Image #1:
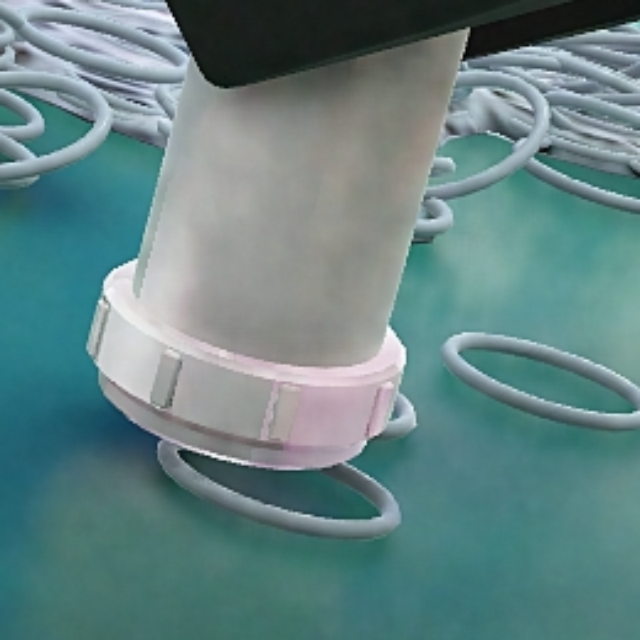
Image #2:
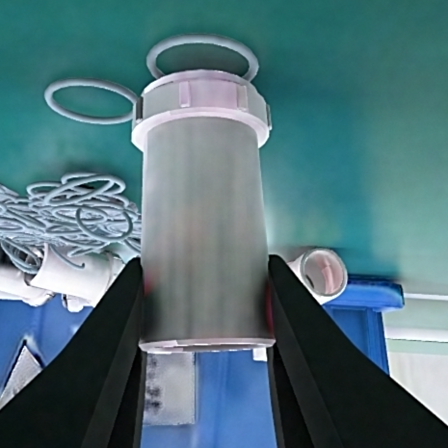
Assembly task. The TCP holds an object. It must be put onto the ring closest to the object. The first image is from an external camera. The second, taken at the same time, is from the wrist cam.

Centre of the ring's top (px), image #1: [281, 474]
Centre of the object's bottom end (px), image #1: [230, 413]
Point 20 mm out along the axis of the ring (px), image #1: [342, 280]
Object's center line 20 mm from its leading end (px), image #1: [281, 222]
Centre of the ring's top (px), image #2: [201, 69]
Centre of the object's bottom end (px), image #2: [199, 97]
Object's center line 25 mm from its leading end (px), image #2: [202, 206]
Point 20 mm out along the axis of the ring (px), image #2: [196, 157]
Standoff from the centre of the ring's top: 0.0028 m
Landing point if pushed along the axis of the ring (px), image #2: [200, 87]
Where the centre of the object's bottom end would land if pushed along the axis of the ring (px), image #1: [222, 439]

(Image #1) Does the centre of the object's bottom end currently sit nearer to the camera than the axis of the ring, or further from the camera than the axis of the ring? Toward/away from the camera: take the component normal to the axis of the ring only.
Further

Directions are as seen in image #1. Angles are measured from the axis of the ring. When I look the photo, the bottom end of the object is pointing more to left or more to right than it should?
right

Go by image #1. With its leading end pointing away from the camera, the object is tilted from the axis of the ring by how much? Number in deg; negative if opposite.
4

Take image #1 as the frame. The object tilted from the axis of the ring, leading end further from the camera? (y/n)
Yes
